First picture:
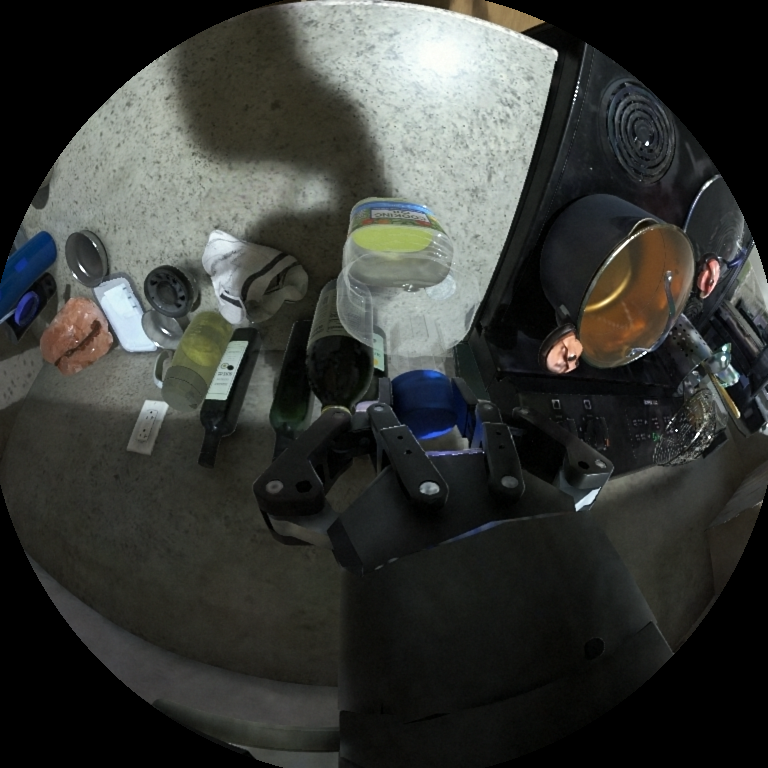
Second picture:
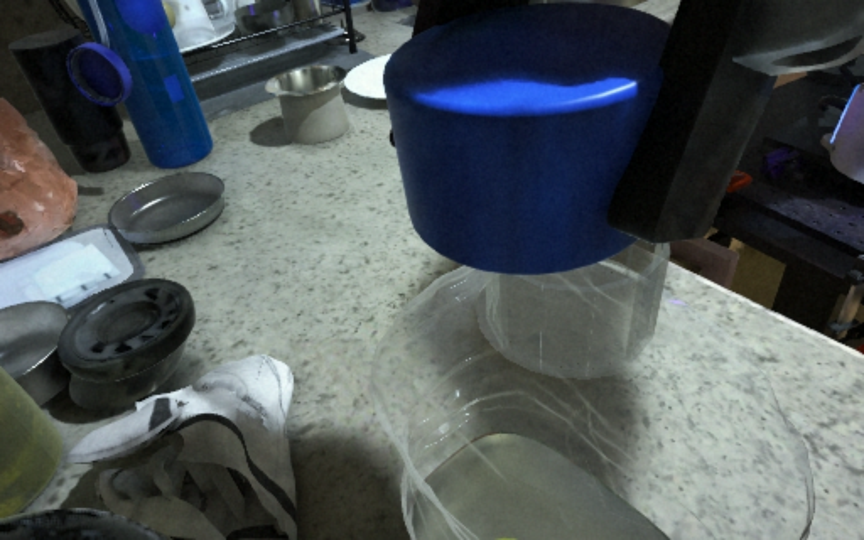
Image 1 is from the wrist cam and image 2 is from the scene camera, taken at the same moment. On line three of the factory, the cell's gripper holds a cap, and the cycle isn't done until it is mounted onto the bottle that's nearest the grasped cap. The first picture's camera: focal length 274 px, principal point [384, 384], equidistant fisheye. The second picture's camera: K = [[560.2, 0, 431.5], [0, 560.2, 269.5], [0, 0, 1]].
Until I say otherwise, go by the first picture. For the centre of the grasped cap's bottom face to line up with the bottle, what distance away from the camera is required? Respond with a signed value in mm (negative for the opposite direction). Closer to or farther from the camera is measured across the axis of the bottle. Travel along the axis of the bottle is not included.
-13.4
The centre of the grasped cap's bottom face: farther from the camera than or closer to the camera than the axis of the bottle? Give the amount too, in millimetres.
13.4 mm farther
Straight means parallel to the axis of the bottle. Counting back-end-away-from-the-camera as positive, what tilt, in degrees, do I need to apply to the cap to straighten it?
-2.4 degrees
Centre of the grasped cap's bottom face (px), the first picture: [418, 388]
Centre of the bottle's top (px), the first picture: [419, 357]
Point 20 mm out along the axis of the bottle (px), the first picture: [423, 382]
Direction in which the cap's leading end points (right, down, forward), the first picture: [-0.03, -0.81, 0.58]
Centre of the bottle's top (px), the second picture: [573, 232]
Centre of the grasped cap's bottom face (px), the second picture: [530, 199]
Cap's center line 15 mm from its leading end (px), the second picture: [527, 117]
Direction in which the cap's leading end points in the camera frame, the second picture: [0.14, 0.76, 0.64]
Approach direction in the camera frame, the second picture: [0.10, 0.78, 0.62]
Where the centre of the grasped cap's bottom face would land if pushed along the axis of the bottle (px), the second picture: [529, 265]
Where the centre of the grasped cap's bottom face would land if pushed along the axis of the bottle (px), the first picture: [416, 371]
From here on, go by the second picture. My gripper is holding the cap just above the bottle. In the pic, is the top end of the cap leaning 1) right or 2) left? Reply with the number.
2
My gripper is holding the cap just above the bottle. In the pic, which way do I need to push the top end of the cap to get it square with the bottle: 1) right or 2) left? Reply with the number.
1
